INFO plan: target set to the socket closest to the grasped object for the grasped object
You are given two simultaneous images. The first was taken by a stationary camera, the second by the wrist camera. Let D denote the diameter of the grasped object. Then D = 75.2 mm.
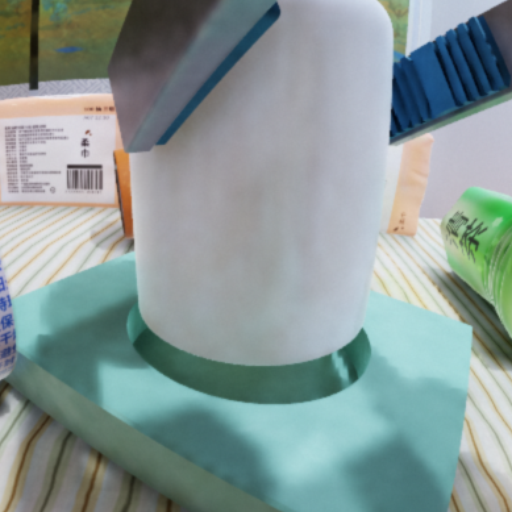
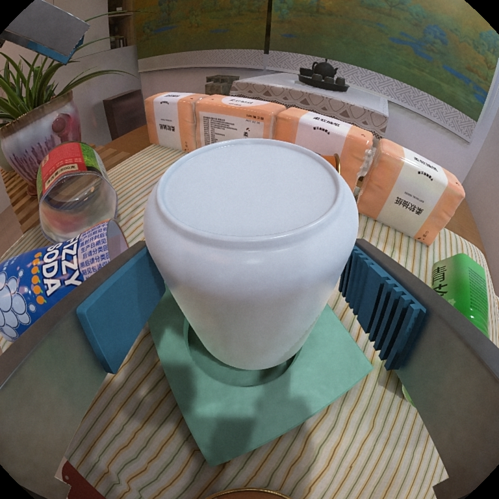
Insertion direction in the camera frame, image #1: [-0.06, 0.88, 0.48]
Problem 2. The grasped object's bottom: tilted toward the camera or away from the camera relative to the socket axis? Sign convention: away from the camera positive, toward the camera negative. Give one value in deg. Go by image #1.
2
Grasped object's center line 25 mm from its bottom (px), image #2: (252, 292)
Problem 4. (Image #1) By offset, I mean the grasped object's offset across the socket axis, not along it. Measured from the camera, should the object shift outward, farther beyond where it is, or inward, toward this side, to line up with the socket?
Inward
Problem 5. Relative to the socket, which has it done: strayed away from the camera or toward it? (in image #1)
away
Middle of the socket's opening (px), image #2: (244, 326)
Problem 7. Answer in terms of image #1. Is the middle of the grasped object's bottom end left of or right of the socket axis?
Left
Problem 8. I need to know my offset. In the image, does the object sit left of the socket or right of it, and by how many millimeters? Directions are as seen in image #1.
Left of it, 0.7 mm
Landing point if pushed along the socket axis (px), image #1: (251, 308)
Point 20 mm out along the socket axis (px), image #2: (245, 313)
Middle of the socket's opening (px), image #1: (251, 323)
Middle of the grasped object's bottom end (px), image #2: (253, 312)
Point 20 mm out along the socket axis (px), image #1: (259, 264)
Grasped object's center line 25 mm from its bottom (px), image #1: (256, 227)
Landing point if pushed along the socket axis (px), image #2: (253, 314)
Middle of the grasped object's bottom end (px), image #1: (252, 299)
